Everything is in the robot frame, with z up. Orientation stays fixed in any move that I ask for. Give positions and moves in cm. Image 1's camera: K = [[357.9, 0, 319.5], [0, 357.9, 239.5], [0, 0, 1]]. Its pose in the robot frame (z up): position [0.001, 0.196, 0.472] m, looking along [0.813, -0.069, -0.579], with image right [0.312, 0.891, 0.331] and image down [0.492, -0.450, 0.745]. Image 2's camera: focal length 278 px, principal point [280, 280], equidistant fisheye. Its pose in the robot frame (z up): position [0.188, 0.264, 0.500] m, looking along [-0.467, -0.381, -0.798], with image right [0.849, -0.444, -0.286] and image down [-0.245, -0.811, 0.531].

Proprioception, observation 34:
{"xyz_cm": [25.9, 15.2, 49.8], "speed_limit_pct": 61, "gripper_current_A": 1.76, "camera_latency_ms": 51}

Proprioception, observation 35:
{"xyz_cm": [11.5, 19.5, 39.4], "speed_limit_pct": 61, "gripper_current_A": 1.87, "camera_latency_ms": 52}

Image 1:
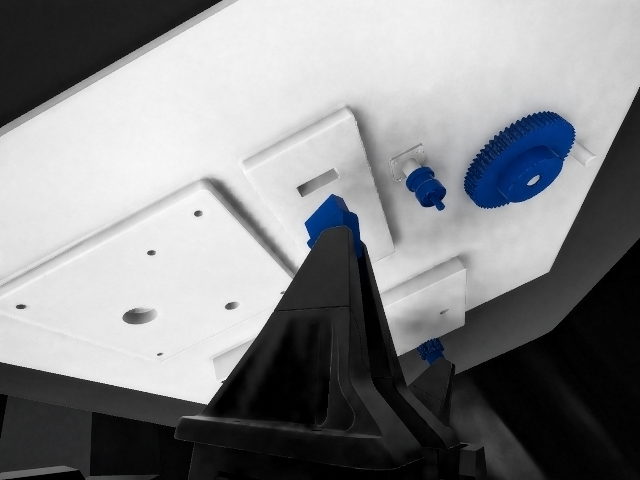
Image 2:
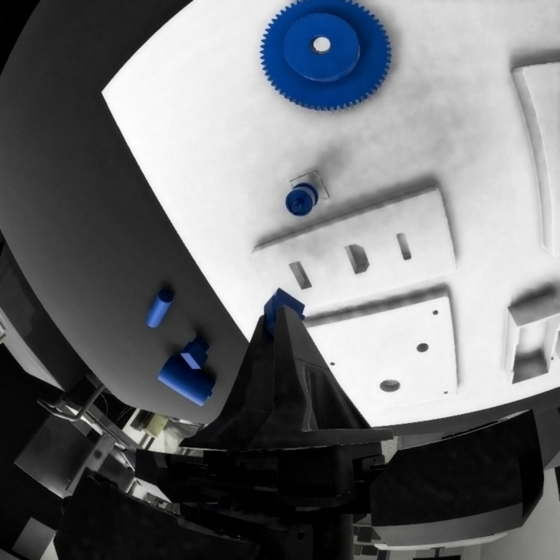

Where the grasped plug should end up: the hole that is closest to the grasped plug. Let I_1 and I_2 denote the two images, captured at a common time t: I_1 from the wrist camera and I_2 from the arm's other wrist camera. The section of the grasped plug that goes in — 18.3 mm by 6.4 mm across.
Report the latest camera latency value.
52 ms
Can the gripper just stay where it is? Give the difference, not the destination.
[0.0, 0.0, 0.0]
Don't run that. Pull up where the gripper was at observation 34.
[25.9, 15.2, 49.8]
